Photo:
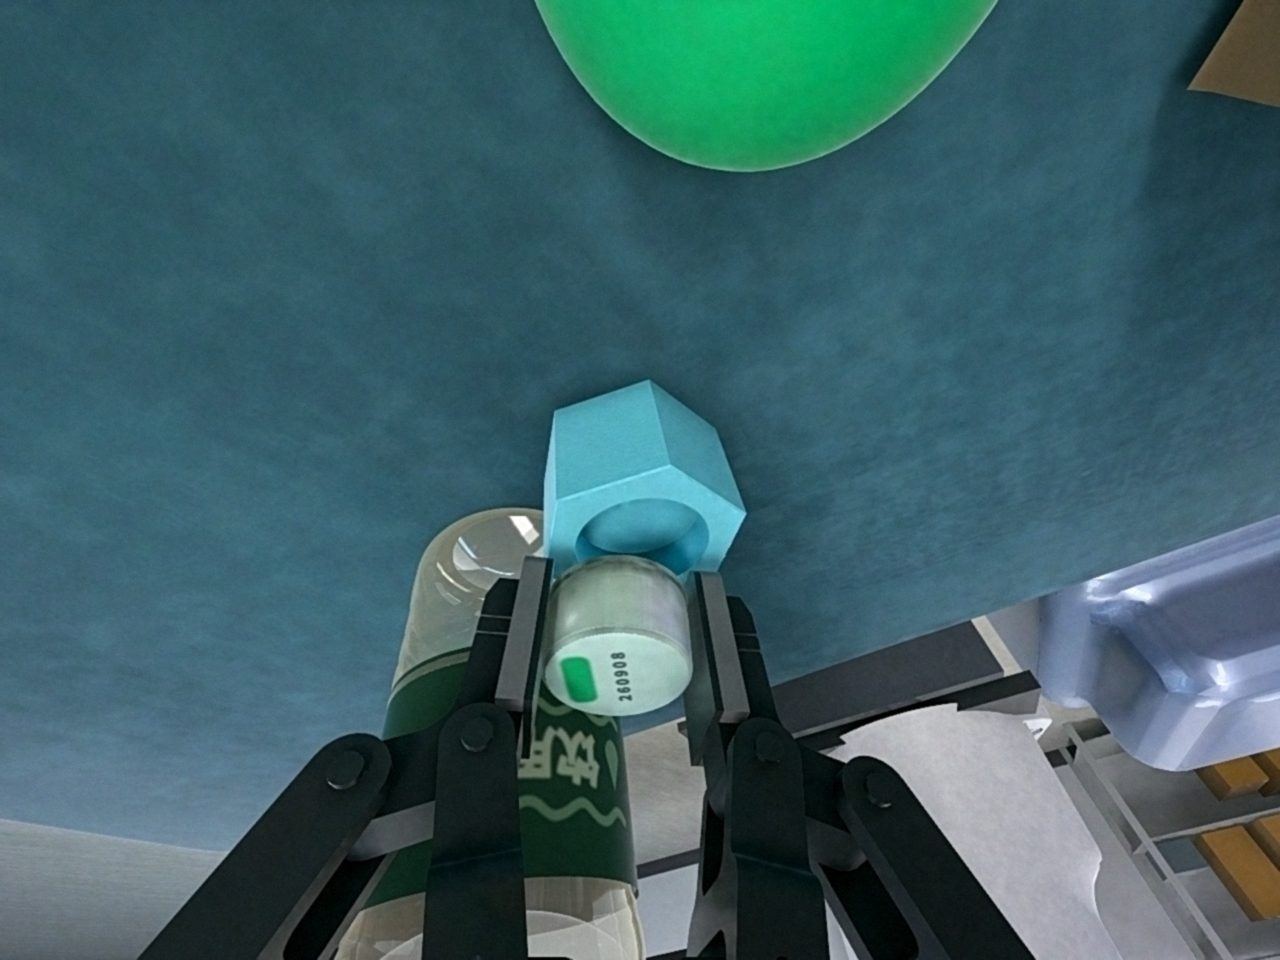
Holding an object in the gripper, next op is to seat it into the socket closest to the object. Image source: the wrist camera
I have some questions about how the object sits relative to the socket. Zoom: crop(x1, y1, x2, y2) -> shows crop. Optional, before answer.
crop(380, 380, 740, 740)
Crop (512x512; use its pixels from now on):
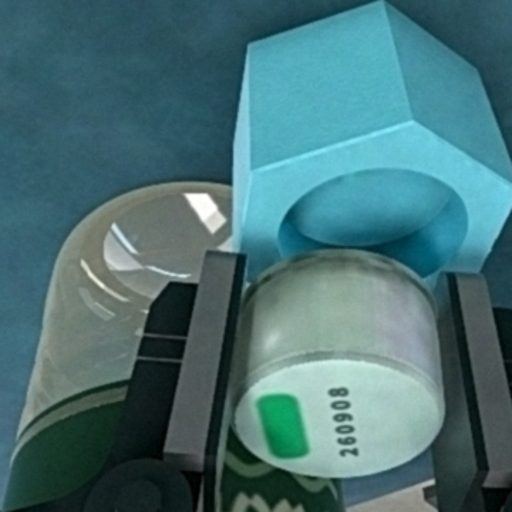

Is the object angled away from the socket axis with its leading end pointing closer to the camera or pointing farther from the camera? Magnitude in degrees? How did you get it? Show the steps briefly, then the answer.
Leading end at (338,317)
20 mm back along its center line: (337,422)
If it were straight, that would be at (351,429)
The difference has a component of 7.3 px closer to the camera
At about 3.12 px/mm, that's 7.3 / 3.12 = 2.3 mm
Its back end leans asin(2.3 / 20) = 7° that way, so its leading end points farther from the camera
Answer: 7° farther

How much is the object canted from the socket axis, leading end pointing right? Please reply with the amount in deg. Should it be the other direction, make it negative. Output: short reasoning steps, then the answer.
Leading end at (338,317)
20 mm back along its center line: (337,422)
If it were straight, that would be at (351,429)
The difference has a component of 12.1 px left
At about 6.65 px/mm, that's 12.1 / 6.65 = 1.8 mm
Its back end leans asin(1.8 / 20) = 5° that way, so its leading end points right
Answer: 5

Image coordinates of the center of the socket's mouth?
(373,236)

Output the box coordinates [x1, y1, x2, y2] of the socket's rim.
[277, 168, 468, 293]

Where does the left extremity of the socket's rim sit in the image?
(278,249)

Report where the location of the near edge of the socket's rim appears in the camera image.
(366,169)

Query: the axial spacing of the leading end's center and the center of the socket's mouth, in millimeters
16.0

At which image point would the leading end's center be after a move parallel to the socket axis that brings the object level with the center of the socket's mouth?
(330,245)

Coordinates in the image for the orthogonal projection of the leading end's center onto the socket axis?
(385,308)

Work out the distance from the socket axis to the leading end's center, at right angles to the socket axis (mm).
8.2
